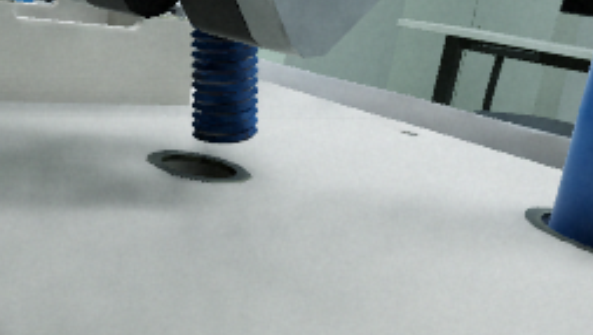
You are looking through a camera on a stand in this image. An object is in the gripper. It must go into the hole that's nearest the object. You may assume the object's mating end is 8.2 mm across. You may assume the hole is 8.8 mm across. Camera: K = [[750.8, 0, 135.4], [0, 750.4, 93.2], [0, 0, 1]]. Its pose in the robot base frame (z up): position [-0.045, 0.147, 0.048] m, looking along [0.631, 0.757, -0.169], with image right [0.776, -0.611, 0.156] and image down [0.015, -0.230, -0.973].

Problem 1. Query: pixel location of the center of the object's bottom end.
[224, 133]
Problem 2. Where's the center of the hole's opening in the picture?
[198, 165]
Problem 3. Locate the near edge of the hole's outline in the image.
[196, 175]
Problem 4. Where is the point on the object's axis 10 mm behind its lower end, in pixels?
[224, 55]
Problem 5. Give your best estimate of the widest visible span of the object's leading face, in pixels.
66 px
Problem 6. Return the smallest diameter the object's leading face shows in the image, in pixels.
22 px
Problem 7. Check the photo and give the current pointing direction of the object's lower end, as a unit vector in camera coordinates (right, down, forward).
[0.03, 0.96, 0.28]
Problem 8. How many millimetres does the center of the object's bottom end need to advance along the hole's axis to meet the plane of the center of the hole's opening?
3.0 mm
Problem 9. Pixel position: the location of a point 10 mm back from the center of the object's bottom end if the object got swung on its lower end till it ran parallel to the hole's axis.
[238, 54]
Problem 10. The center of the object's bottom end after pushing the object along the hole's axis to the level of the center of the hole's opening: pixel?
[220, 155]
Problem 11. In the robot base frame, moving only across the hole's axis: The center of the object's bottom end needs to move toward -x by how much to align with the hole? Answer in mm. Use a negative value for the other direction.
+6.8
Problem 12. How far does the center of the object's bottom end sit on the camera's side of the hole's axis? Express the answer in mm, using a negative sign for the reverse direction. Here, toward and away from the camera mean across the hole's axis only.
-7.1
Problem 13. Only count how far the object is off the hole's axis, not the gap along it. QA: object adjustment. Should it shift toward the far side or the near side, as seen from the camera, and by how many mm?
Near side, 7.1 mm
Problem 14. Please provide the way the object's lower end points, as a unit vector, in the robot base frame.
[0.22, -0.03, -0.98]
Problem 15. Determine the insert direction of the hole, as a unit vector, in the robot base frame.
[0.00, 0.00, -1.00]
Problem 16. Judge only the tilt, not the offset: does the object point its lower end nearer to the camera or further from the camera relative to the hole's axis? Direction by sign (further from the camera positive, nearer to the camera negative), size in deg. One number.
+8
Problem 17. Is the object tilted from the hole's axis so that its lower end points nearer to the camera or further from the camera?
further
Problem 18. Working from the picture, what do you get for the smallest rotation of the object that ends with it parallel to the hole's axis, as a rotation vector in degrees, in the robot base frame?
[2, 13, 0]
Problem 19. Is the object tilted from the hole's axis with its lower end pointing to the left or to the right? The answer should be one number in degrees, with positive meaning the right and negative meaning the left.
+10
